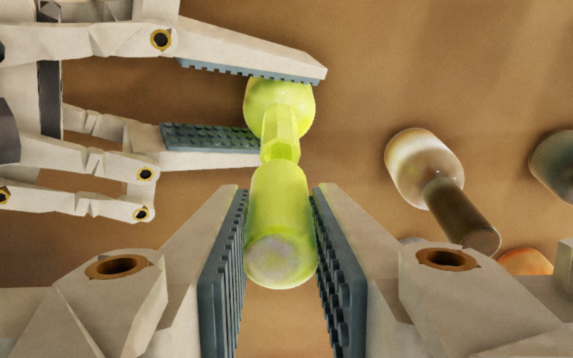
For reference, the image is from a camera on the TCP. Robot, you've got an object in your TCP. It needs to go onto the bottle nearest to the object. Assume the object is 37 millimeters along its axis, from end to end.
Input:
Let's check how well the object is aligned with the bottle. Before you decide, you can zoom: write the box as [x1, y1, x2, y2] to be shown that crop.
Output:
[170, 80, 400, 310]
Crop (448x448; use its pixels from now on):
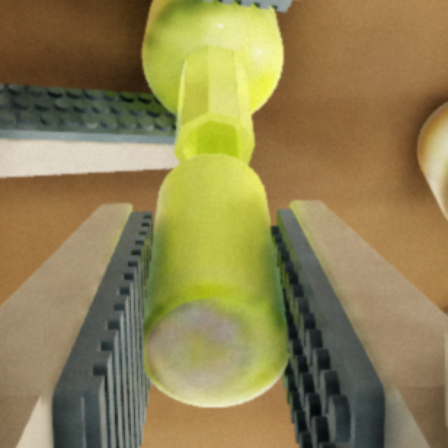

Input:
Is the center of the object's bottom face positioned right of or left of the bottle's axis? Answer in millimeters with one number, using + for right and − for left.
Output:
-1

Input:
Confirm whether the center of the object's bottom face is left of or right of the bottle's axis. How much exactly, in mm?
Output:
Left, 1 mm

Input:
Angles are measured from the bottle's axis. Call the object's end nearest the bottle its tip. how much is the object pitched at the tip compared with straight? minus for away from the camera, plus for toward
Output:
-2°

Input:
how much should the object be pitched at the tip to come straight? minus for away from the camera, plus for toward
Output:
+2°

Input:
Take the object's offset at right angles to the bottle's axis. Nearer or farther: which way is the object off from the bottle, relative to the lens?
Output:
Farther

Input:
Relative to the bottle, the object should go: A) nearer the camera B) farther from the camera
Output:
A
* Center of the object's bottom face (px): (212, 200)
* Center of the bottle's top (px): (214, 148)
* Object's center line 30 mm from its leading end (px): (214, 317)
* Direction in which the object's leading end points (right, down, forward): [-0.03, -0.46, 0.89]
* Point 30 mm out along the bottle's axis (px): (217, 254)
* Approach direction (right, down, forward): [-0.03, -0.49, 0.87]
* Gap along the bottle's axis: 6 mm
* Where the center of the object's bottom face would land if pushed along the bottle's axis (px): (211, 180)
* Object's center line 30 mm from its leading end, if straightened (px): (214, 324)
